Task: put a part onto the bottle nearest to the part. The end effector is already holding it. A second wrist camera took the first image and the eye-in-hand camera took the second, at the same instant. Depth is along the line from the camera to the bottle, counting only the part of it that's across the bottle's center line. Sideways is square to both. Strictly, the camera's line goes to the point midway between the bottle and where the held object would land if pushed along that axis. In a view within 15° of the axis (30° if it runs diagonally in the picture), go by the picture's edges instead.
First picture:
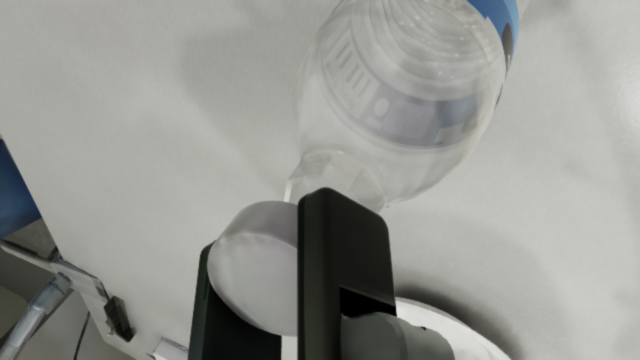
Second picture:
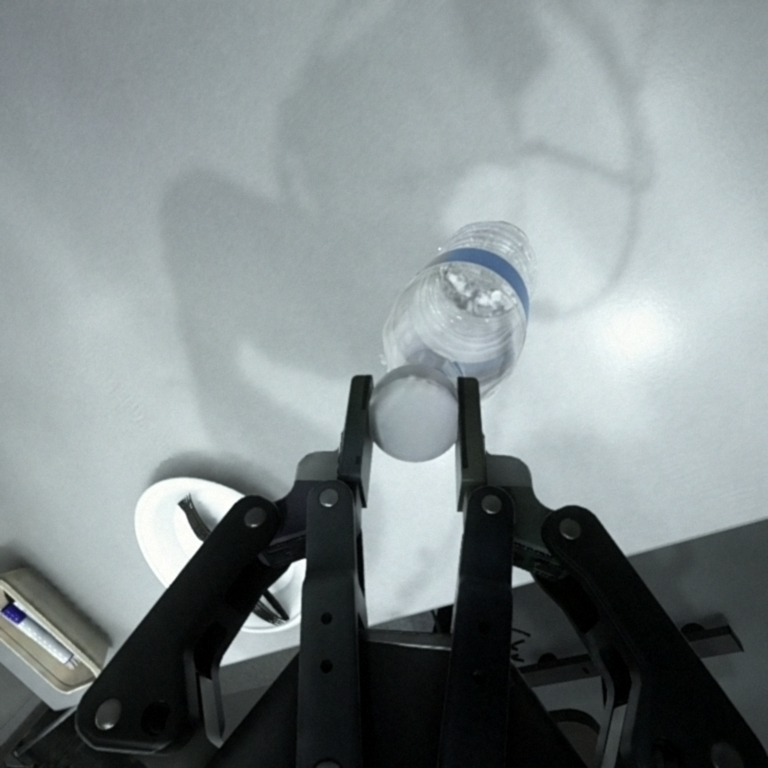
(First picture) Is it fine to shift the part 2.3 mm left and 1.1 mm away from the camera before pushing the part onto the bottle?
Not yet. That move goes the wrong way. Tilt the part's back end 13 degrees away from the camera, pivoting on its leading end. Shift the part 2.3 mm right and 1.1 mm away from the camera. Then slide it straight on.
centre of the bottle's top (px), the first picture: (325, 210)
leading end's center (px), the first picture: (289, 252)
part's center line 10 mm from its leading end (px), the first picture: (272, 283)
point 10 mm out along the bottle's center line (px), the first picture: (308, 240)
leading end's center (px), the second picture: (415, 405)
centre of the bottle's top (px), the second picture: (426, 390)
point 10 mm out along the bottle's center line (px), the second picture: (419, 404)
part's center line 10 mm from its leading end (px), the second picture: (413, 419)
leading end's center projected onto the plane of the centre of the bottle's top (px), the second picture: (425, 384)
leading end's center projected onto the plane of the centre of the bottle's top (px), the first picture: (318, 203)
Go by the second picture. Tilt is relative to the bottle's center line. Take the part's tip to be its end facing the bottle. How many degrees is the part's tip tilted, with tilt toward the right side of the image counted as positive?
-9°
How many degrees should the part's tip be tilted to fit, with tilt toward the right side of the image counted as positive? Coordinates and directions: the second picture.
9°
